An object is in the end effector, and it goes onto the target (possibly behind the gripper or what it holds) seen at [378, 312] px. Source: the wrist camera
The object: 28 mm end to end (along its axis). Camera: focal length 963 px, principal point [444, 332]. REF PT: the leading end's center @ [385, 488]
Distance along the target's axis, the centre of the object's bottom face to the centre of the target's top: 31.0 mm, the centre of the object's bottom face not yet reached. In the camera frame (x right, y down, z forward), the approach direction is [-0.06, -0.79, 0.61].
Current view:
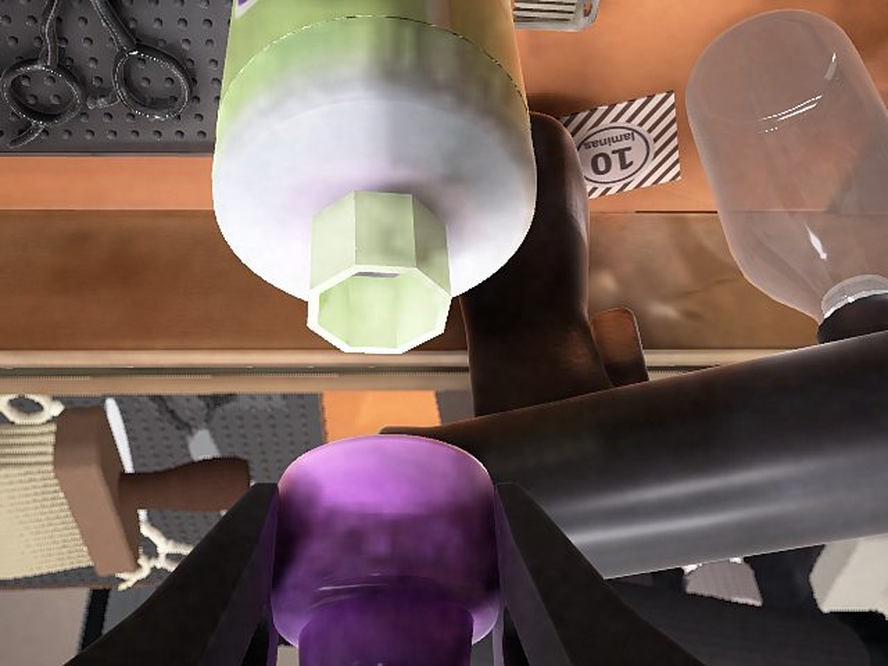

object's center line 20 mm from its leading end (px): [386, 641]
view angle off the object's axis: 61°
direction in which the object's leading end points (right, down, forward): [-0.04, -0.78, 0.62]
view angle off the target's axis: 51°
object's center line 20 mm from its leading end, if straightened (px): [389, 642]
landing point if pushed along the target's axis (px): [381, 300]
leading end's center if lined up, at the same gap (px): [382, 498]
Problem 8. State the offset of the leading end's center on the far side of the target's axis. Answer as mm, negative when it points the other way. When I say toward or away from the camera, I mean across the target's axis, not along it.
-2.8
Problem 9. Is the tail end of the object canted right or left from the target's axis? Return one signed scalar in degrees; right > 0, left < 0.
-1
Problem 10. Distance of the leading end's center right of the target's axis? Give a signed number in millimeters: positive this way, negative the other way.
+0.5
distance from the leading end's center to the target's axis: 2.8 mm
